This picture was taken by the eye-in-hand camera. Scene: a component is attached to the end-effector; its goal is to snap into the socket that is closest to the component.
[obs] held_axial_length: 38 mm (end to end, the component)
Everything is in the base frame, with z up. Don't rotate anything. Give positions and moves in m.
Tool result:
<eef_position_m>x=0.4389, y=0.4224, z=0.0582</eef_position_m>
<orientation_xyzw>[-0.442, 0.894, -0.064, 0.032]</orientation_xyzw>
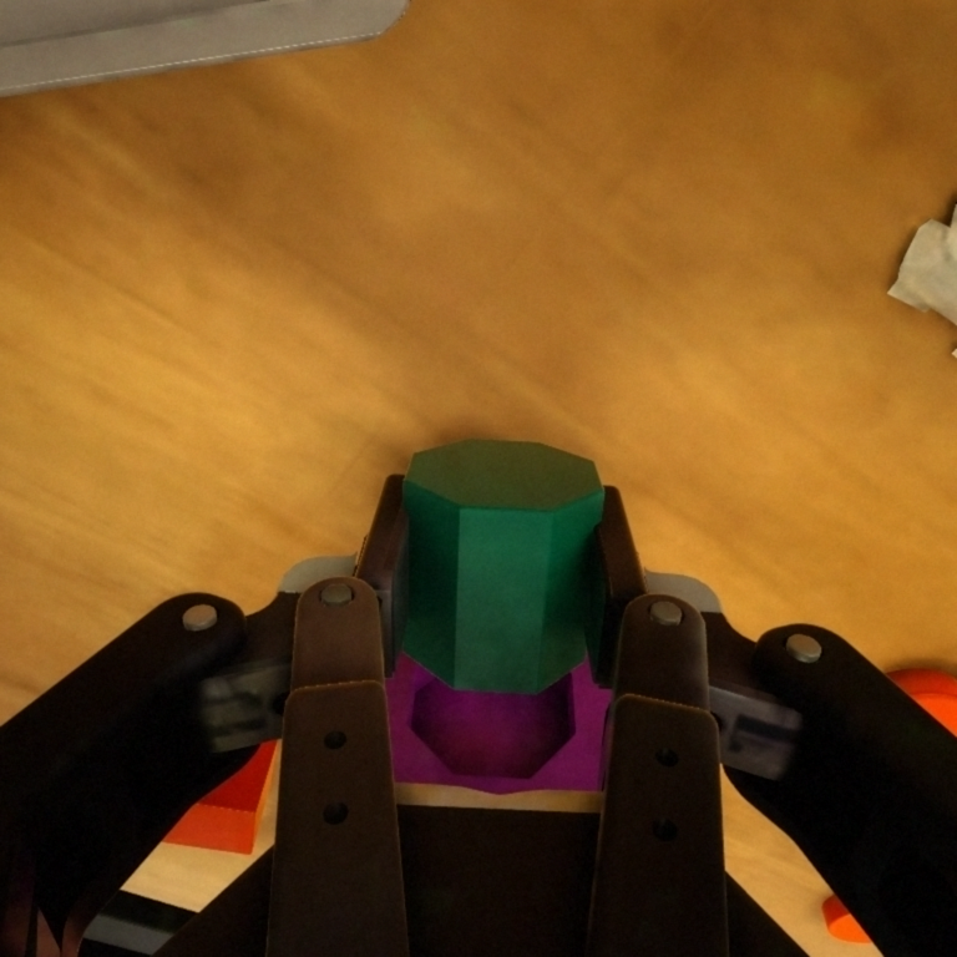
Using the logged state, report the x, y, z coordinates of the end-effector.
x=0.4389, y=0.4224, z=0.0582
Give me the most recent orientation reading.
[-0.442, 0.894, -0.064, 0.032]
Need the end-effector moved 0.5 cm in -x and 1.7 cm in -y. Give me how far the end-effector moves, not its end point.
x=-0.0050, y=-0.0170, z=0.0000
